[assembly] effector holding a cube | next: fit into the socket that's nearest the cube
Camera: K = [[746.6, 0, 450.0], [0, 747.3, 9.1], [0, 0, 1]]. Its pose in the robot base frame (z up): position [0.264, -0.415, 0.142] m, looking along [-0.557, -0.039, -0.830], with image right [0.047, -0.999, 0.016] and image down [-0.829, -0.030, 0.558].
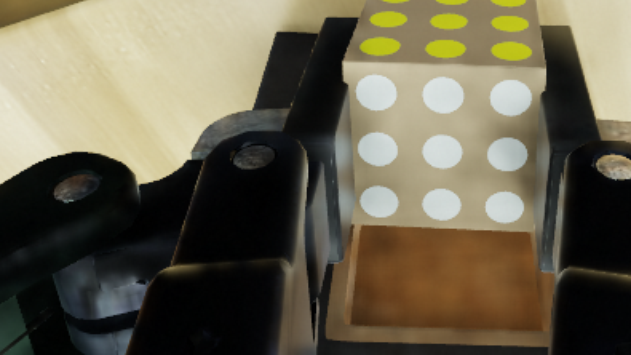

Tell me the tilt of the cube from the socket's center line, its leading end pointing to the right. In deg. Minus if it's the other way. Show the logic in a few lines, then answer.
Leading end at x=446, y=174
20 mm back along its center line: x=447, y=74
If it were straight, that would be at x=455, y=86
The difference has a component of 8.7 px to the left
At about 6.12 px/mm, that's 8.7 / 6.12 = 1.4 mm
Its tail end leans asin(1.4 / 20) = 4° that way, so its leading end points to the right
So: 4
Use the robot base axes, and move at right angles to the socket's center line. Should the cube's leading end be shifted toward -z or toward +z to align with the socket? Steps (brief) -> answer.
Move to the right ≈ 2.5 mm, along [-0.03, -0.99, 0.10]
Move away from the viewer ≈ -8.3 mm, along [0.00, -0.10, -1.00]
z: 2.5 × 0.1 + -8.3 × -1.0 = 8.6 mm
So: +z
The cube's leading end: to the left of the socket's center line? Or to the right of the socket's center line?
Left
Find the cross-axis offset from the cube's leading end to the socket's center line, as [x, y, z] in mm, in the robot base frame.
[0.0, -1.7, 8.5]
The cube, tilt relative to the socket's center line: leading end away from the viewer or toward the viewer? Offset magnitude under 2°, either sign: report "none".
Toward
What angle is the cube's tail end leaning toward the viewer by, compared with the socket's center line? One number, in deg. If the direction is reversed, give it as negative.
-10
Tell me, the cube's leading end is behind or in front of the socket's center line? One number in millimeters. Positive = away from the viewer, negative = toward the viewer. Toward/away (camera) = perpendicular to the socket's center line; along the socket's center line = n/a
8.3
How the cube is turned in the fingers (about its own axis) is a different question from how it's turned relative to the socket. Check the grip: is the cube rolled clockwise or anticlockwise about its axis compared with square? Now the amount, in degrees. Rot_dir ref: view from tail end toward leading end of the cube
Clockwise, 1°
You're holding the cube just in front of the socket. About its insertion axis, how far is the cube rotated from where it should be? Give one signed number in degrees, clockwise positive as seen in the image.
+4°
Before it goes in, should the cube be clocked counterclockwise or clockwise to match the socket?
counterclockwise
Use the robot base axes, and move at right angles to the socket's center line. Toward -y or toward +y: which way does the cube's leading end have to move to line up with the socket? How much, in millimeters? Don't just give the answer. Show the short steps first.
Move to the right ≈ 2.5 mm, along [-0.03, -0.99, 0.10]
Move away from the viewer ≈ -8.3 mm, along [0.00, -0.10, -1.00]
y: 2.5 × -0.99 + -8.3 × -0.1 = -1.6 mm
So: -y, 1.6 mm
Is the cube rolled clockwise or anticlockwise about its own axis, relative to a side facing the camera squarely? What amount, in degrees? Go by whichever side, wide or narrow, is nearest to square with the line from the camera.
Clockwise, 2°
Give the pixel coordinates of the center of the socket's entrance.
x=454, y=236
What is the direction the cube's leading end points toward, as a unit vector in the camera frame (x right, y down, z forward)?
[-0.02, 0.92, 0.40]
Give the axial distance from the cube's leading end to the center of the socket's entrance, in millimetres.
6.2 mm
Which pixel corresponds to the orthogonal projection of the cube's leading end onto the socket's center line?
x=457, y=212
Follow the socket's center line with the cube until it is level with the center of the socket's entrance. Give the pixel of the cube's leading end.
x=443, y=198
